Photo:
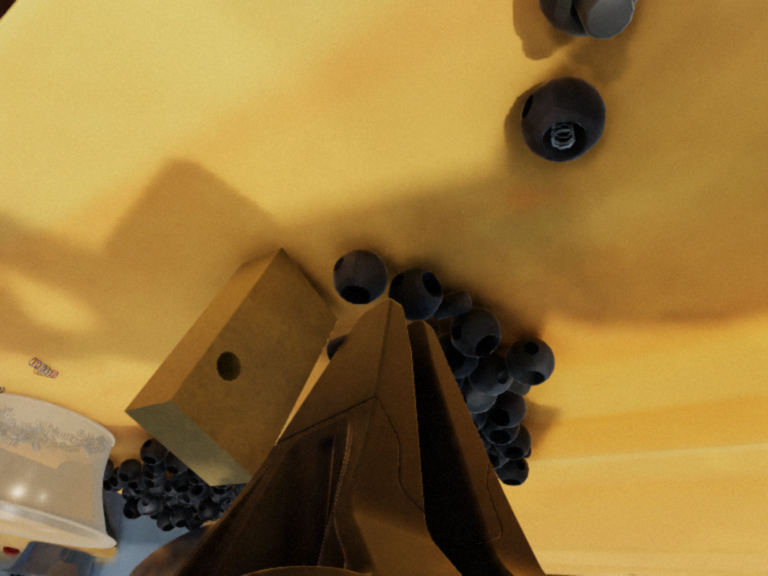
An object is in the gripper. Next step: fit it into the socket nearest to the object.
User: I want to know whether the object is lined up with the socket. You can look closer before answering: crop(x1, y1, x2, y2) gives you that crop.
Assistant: crop(170, 300, 360, 490)
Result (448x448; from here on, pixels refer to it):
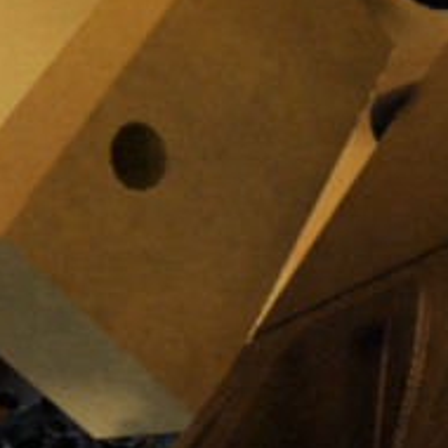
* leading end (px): (390, 127)
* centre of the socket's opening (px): (139, 156)
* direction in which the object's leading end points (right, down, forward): [-0.82, 0.34, 0.46]
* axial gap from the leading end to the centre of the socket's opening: 35 mm
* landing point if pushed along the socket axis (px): (169, 180)
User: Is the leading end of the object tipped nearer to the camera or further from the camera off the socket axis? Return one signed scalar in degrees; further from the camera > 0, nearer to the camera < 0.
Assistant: -4
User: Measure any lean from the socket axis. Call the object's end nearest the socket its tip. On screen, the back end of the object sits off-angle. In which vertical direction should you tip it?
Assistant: Down
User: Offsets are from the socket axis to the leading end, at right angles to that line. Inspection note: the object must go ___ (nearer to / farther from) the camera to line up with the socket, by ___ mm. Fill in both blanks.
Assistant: Nearer to, 4 mm
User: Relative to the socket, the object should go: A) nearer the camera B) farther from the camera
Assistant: A
